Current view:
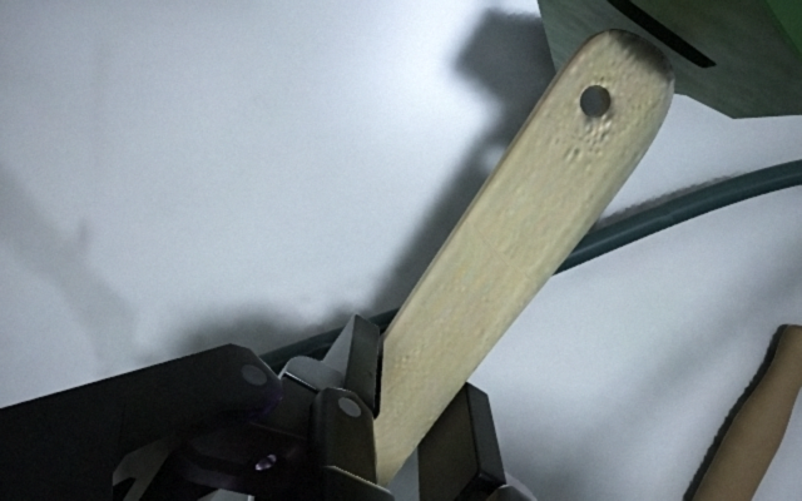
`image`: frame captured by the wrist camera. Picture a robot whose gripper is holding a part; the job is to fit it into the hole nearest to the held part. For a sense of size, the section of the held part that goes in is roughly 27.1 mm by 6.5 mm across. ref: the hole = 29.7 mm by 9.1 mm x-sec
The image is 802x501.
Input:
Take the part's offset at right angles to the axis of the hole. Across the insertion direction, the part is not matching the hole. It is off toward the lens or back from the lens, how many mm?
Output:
Back from the lens, 4.4 mm.
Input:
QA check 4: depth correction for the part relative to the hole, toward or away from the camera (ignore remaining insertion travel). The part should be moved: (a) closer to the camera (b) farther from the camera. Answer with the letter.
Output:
a
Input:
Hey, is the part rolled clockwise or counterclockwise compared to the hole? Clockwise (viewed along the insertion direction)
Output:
clockwise
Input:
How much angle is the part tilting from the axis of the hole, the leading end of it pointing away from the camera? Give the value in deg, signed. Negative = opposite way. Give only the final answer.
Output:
0.6
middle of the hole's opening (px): [656, 29]
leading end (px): [648, 43]
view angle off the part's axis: 72.1 deg
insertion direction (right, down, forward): [0.55, -0.82, -0.14]
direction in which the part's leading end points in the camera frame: [0.55, -0.82, -0.13]
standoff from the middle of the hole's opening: 2.2 mm
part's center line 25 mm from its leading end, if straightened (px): [584, 135]
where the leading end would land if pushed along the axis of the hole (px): [653, 35]
